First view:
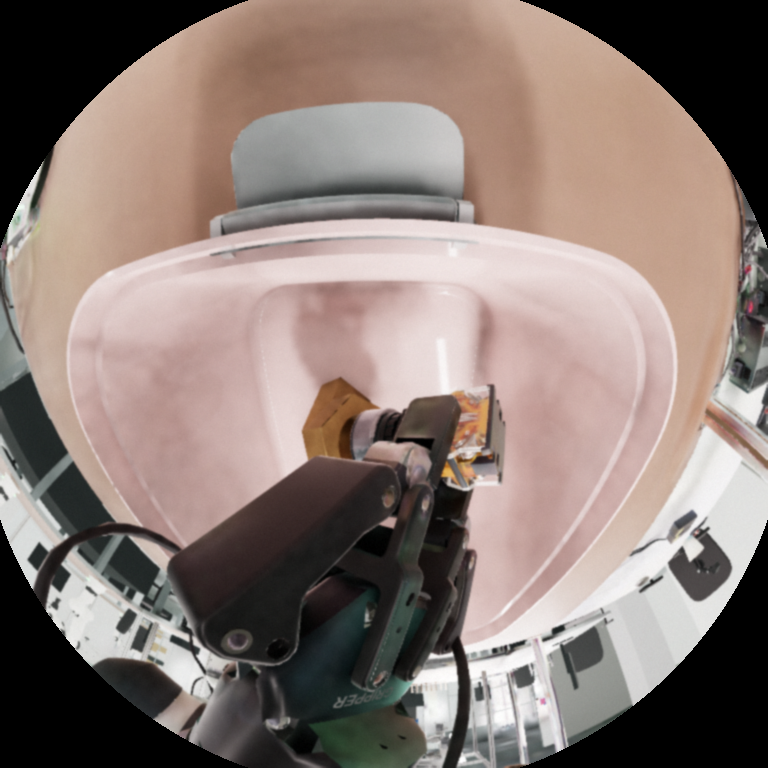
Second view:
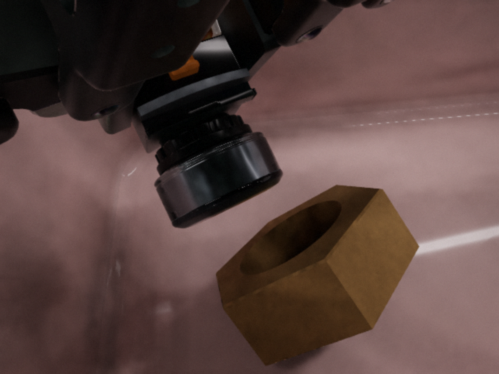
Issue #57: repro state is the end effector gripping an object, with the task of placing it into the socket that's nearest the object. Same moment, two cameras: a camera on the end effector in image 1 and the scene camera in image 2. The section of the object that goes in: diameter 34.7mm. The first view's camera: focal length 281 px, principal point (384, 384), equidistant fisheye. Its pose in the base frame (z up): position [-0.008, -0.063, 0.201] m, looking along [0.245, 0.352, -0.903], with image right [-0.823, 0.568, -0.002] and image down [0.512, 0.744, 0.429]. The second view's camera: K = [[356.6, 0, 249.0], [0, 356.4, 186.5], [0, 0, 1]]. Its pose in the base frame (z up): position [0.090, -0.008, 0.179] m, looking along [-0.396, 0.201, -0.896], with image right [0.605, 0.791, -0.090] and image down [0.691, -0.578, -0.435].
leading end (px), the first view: (368, 443)
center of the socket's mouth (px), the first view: (364, 445)
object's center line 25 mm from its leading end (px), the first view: (410, 441)
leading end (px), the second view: (232, 206)
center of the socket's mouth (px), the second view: (288, 235)
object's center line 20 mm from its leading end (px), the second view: (202, 144)
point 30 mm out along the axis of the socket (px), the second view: (236, 160)
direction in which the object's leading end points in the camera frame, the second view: [0.44, 0.90, -0.02]
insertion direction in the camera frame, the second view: [0.56, 0.82, 0.12]
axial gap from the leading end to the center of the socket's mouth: 20.1 mm
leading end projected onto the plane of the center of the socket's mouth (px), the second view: (271, 262)
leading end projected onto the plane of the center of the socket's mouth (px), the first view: (345, 445)
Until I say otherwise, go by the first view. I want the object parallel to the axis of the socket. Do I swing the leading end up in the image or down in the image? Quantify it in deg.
3 degrees down
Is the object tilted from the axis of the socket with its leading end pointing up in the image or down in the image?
up
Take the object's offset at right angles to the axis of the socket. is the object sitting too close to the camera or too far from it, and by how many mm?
too close to the camera, 14.8 mm
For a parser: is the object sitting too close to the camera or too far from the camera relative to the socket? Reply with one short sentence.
It is too close to the camera.
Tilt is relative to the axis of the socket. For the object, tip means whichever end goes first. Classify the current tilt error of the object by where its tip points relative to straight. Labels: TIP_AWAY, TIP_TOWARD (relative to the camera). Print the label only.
TIP_TOWARD
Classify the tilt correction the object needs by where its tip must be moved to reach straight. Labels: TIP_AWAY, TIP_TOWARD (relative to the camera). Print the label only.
TIP_AWAY
